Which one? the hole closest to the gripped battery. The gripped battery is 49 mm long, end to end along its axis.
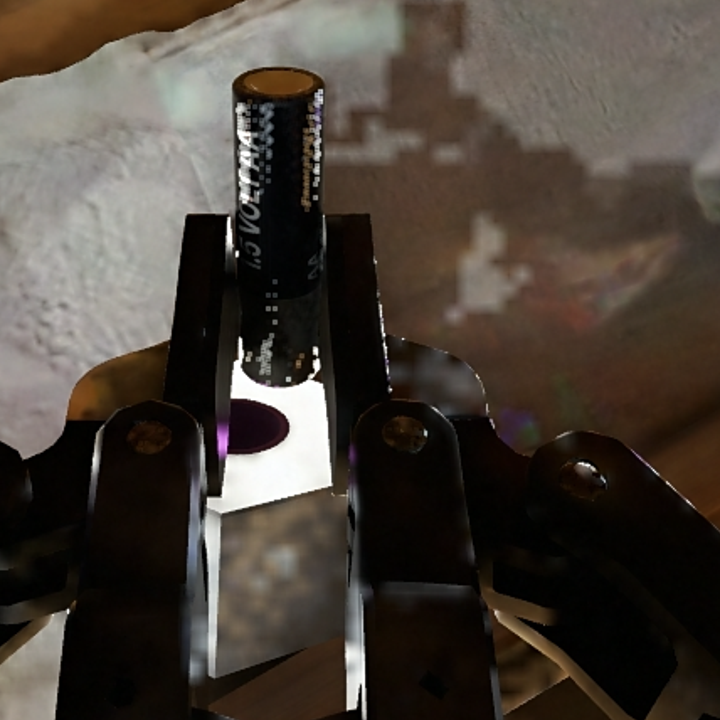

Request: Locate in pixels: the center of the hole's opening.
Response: (236, 424)
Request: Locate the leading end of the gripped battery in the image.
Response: (279, 369)
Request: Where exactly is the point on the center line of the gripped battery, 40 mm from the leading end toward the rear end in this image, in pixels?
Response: (288, 143)
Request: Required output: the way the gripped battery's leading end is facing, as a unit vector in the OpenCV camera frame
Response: [-0.02, 0.87, 0.50]
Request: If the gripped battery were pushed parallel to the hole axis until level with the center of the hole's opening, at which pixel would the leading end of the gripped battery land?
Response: (276, 432)
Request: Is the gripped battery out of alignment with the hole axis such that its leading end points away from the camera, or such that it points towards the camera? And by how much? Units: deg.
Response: away, 11°
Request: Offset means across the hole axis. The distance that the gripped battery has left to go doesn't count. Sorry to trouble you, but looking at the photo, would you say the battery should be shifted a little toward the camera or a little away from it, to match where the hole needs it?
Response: away
